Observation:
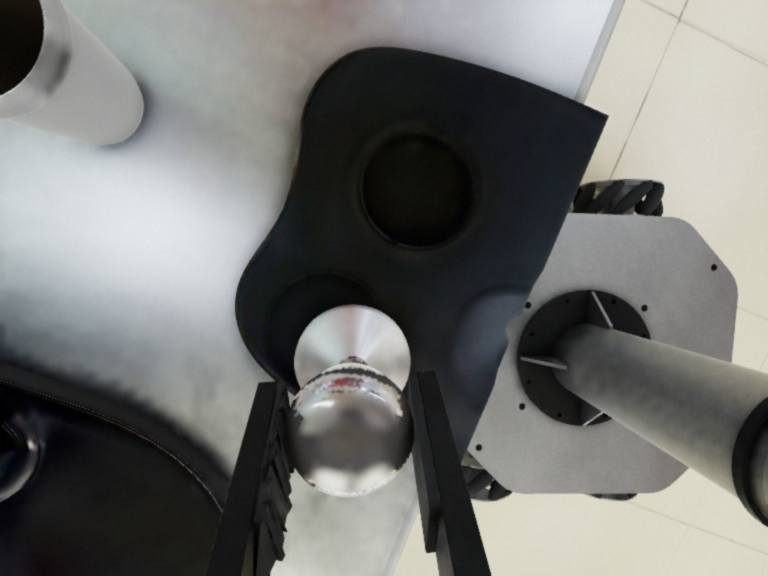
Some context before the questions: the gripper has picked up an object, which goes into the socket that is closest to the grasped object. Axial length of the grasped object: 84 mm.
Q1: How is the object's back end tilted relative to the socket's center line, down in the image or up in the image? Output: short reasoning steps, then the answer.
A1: Leading end at (353, 360)
50 mm back along its center line: (351, 400)
If it were straight, that would be at (351, 392)
The difference has a component of 8.7 px down in the image
At about 2.5 px/mm, that's 8.7 / 2.5 = 3.5 mm
Its back end leans asin(3.5 / 50) = 4° that way, so its leading end points up in the image
Final answer: Down
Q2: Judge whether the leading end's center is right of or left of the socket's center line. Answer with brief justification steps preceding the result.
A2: Leading end at (353, 360), socket at (326, 333)
Gap along the axis ≈ 11.2 mm
Pushed straight in, it lands at (353, 354)
Its miss has a component of 26.5 px right
Scale that way ≈ 1.87 px/mm
Offset = 26.5 / 1.87 = 14.2 mm
Final answer: Right
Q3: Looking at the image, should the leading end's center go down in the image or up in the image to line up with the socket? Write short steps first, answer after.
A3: Leading end at (353, 360), socket at (326, 333)
Gap along the axis ≈ 11.2 mm
Pushed straight in, it lands at (353, 354)
Its miss has a component of 22.1 px down in the image
Scale that way ≈ 1.84 px/mm
Offset = 22.1 / 1.84 = 12.0 mm
Final answer: Up
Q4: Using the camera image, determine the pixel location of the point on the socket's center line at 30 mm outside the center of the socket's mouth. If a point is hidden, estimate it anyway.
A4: (321, 345)
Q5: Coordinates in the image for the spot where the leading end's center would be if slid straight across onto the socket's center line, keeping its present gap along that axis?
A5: (324, 337)
